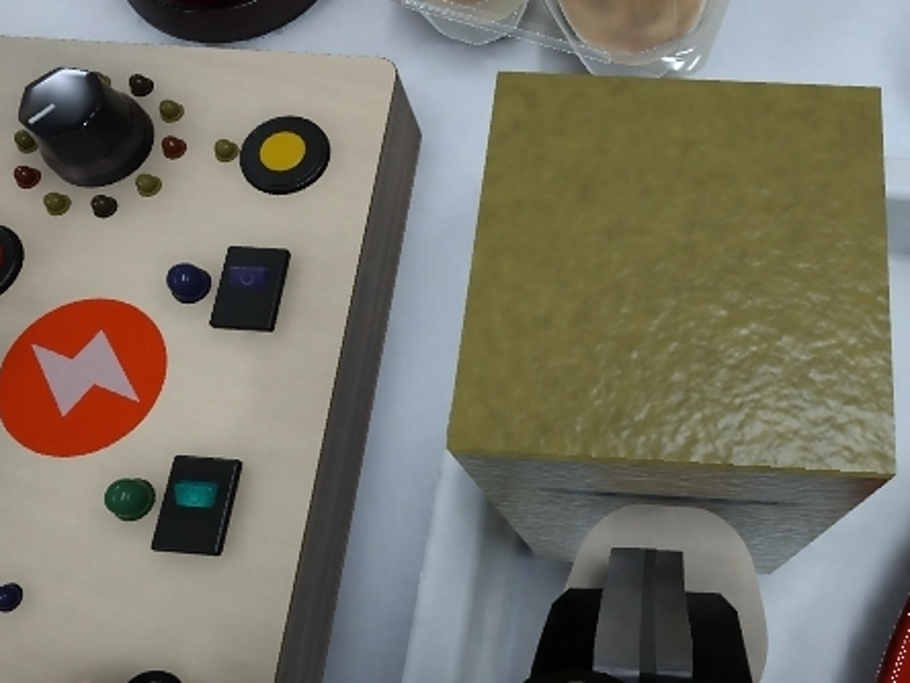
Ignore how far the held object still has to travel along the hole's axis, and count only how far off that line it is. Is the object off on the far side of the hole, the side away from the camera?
Yes
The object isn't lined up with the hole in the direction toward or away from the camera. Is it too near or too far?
Too far
